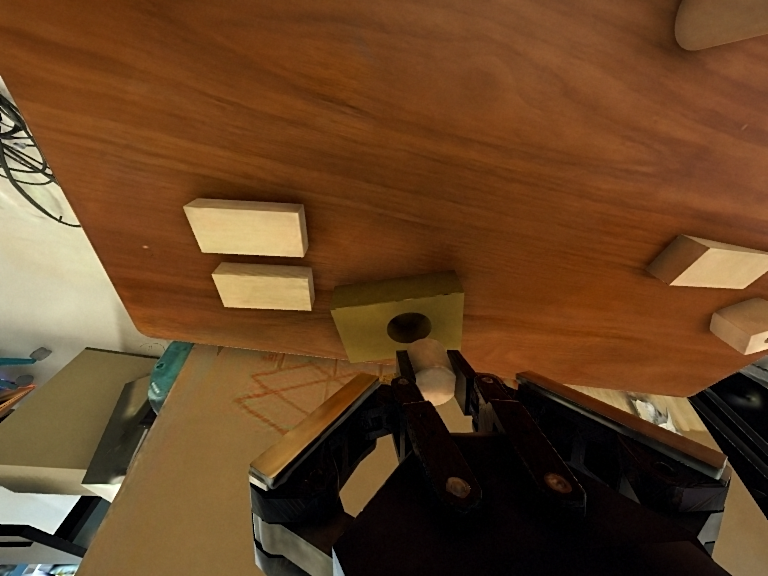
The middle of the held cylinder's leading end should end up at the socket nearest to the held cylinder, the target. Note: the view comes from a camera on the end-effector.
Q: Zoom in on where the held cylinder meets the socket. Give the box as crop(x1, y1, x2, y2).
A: crop(360, 260, 510, 410)
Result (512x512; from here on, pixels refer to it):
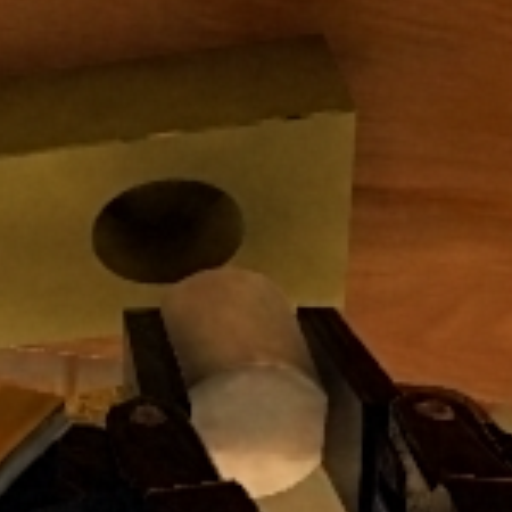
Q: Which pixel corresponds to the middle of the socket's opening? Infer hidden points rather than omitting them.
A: [168, 234]
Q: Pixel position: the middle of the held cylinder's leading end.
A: [221, 328]
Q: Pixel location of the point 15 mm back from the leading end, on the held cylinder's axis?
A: [236, 378]
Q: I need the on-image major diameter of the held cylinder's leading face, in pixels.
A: 146
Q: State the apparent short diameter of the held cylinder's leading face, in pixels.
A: 119
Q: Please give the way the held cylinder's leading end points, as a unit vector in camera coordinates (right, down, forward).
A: [-0.03, -0.36, 0.93]
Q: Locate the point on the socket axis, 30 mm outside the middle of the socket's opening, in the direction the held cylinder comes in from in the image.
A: [186, 357]
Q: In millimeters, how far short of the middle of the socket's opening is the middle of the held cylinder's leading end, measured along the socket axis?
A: 16.6 mm
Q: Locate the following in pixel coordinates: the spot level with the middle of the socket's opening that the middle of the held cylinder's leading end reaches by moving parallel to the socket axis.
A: [209, 264]
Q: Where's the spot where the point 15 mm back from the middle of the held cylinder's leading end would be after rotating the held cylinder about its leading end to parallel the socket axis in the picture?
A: [234, 394]
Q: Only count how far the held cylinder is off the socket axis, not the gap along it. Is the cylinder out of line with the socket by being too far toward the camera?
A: No
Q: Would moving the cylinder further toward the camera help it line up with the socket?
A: Yes
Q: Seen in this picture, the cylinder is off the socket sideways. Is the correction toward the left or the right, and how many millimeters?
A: Toward the left, 7.5 mm
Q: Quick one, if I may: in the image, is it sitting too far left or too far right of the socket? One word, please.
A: right
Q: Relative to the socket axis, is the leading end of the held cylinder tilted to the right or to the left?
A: left
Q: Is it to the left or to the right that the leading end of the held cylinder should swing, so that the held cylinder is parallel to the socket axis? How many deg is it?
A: 3 deg right
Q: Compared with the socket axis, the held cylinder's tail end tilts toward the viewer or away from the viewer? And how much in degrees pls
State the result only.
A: 17 deg toward
